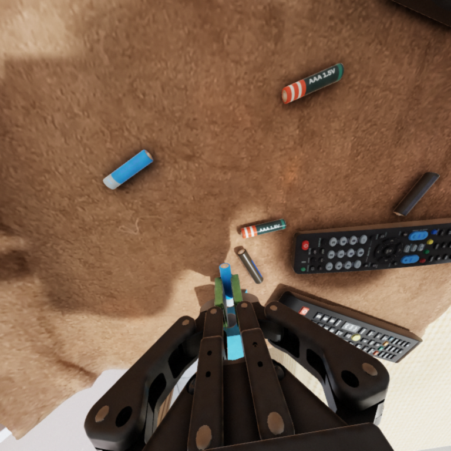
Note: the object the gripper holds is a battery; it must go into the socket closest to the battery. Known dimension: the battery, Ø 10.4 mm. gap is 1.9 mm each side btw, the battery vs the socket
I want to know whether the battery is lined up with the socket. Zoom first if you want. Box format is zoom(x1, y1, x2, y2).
zoom(180, 260, 280, 360)
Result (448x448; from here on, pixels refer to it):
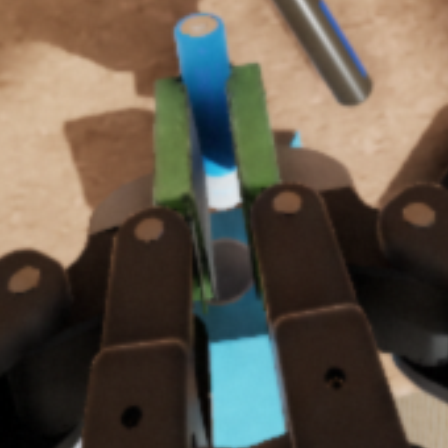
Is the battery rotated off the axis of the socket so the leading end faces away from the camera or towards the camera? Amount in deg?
1° towards
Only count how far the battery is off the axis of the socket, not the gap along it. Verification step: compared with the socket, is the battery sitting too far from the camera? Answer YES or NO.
YES
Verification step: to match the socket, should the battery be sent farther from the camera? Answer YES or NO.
NO
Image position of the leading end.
(223,191)
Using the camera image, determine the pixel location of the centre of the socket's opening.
(222,270)
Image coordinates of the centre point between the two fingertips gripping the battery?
(212,112)
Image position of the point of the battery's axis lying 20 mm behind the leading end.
(212,118)
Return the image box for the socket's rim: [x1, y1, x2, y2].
[189, 241, 254, 301]
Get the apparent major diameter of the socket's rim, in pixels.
66
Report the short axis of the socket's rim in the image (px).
57
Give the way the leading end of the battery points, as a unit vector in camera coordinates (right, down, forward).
[0.13, 0.94, 0.30]
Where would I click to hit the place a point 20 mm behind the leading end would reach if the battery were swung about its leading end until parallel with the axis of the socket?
(207,121)
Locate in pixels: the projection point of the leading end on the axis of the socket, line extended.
(212,233)
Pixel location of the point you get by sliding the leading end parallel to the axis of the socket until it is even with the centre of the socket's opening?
(232,227)
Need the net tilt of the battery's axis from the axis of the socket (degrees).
4
